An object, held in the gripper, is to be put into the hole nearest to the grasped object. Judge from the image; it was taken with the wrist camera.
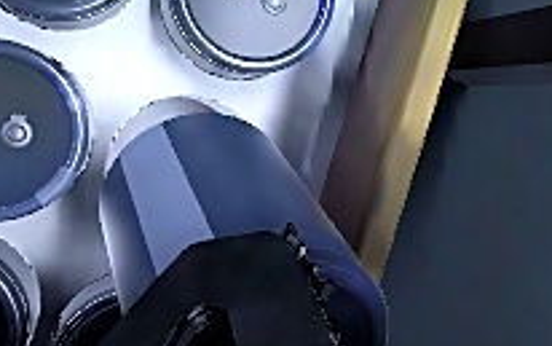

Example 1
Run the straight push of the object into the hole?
No. Tilt the object's tail end 7° to the left and 23° toward the top of the picture, pivoting on its leading end. Move the object 2.0 mm to the right and 0.6 mm toward the top of the picture. Then push it straight in.
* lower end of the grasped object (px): [196, 195]
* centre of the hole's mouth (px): [188, 174]
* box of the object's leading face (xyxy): [98, 110, 284, 272]
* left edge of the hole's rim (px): [105, 177]
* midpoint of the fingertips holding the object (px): [287, 323]
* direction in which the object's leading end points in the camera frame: [-0.39, -0.46, 0.80]
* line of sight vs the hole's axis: 9°
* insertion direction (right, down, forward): [-0.30, -0.08, 0.95]
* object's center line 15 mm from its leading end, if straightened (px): [205, 206]
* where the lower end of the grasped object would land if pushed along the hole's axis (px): [180, 177]
